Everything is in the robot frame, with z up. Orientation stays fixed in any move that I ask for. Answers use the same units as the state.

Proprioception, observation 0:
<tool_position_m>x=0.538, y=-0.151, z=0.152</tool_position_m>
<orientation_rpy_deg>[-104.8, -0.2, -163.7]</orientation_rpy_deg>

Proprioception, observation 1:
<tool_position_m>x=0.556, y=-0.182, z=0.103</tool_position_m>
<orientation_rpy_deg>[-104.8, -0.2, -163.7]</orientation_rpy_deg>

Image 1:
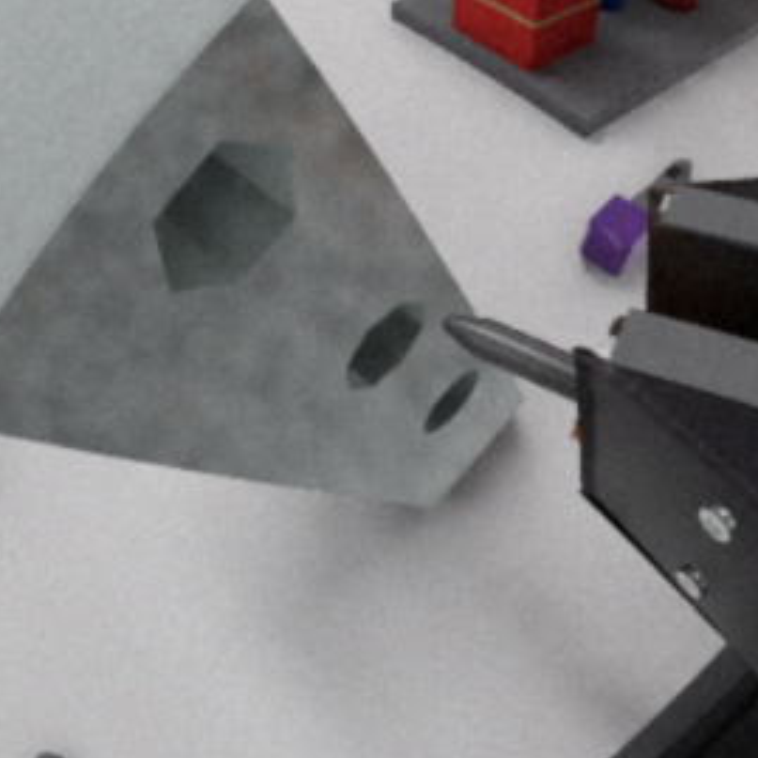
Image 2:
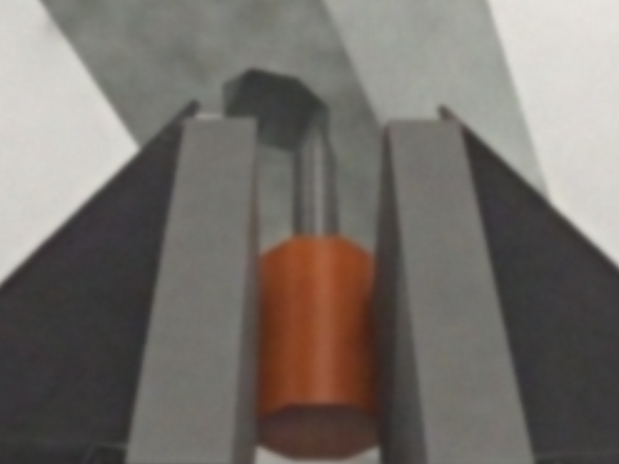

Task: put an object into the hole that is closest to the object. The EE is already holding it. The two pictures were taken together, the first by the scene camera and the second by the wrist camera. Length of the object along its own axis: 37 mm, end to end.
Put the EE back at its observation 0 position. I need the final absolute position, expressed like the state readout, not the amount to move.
x=0.538, y=-0.151, z=0.152
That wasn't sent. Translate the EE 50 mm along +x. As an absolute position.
x=0.606, y=-0.182, z=0.103
